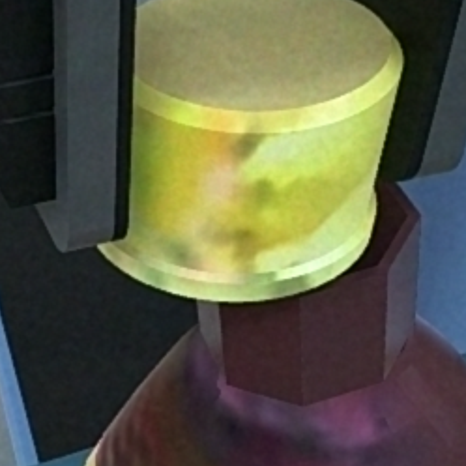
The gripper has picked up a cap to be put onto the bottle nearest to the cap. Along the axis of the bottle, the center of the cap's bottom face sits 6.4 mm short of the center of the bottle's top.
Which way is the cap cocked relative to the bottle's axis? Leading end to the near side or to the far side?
Near side

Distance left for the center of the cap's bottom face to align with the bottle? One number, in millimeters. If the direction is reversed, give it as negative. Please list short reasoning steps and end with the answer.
Leading end at (226, 214), bottle at (301, 218)
Gap along the axis ≈ 6.4 mm
Pushed straight on, it lands at (229, 255)
Its miss has a component of 73.1 px left
Scale that way ≈ 8.36 px/mm
Offset = 73.1 / 8.36 = 8.7 mm
Answer: -8.7

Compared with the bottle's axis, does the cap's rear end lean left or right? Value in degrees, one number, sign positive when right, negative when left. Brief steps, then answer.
Leading end at (226, 214)
20 mm back along its center line: (244, 63)
If it were straight, that would be at (216, 70)
The difference has a component of 28.4 px right
At about 9.56 px/mm, that's 28.4 / 9.56 = 3.0 mm
Its rear end leans asin(3.0 / 20) = 9° that way, so its leading end points left
Answer: 9

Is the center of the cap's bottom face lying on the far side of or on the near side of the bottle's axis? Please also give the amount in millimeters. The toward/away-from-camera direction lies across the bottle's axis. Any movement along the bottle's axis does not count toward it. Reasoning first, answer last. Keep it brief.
Leading end at (226, 214), bottle at (301, 218)
Gap along the axis ≈ 6.4 mm
Pushed straight on, it lands at (229, 255)
Its miss has a component of 32.1 px to the near side
Scale that way ≈ 5.4 px/mm
Offset = 32.1 / 5.4 = 5.9 mm
Answer: Near side, 5.9 mm

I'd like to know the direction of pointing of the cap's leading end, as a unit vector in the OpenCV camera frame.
[0.03, 0.72, 0.70]

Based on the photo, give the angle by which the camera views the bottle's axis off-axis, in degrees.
50 degrees

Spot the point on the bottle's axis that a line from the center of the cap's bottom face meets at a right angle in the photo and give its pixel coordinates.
(300, 177)
